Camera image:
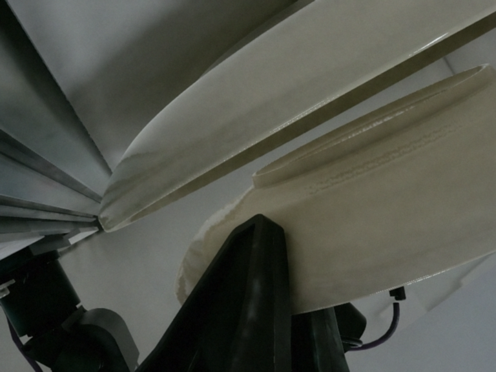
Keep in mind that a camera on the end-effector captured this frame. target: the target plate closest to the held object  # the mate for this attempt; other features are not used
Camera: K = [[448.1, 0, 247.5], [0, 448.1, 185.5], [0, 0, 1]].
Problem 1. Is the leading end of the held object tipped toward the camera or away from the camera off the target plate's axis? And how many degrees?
2° toward
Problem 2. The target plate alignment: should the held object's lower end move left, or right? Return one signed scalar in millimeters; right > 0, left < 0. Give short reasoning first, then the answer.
Leading end at (360, 122), target plate at (344, 107)
Gap along the axis ≈ 8.7 mm
Pushed straight in, it lands at (350, 104)
Its miss has a component of 7.4 px right
Scale that way ≈ 2.55 px/mm
Offset = 7.4 / 2.55 = 2.9 mm
Answer: -2.9
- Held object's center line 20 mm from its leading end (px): (380, 165)
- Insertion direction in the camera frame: [-0.47, -0.88, -0.03]
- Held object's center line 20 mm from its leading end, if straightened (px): (382, 164)
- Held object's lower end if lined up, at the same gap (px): (354, 126)
